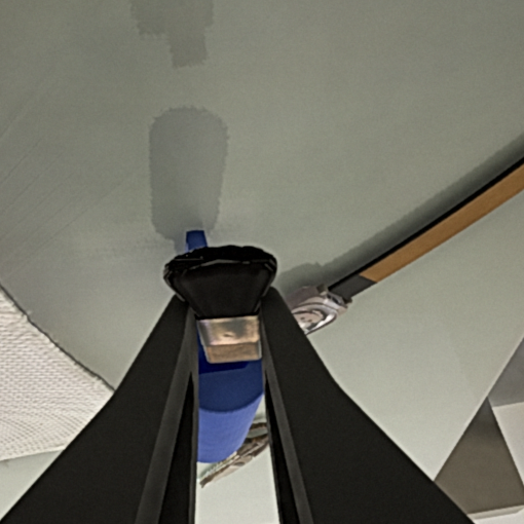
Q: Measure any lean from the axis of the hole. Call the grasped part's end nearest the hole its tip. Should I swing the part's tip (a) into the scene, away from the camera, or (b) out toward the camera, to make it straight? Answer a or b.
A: b

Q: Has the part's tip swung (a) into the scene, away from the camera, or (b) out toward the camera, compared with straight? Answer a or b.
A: a

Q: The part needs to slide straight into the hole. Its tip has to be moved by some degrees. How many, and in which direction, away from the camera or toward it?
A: 4 degrees, toward the camera.

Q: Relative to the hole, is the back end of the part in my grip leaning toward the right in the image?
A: No

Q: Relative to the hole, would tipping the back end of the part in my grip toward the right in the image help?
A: Yes

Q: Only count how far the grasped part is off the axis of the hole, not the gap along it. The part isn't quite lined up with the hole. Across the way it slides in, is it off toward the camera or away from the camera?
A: toward

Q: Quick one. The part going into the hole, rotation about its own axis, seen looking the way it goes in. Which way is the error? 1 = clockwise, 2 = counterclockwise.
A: 1

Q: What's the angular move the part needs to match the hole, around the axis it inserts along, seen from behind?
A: 8 degrees counterclockwise

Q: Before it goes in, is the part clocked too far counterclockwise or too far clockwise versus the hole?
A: clockwise

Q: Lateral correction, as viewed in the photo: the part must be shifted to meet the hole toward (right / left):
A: Left

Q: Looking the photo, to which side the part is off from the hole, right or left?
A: Right
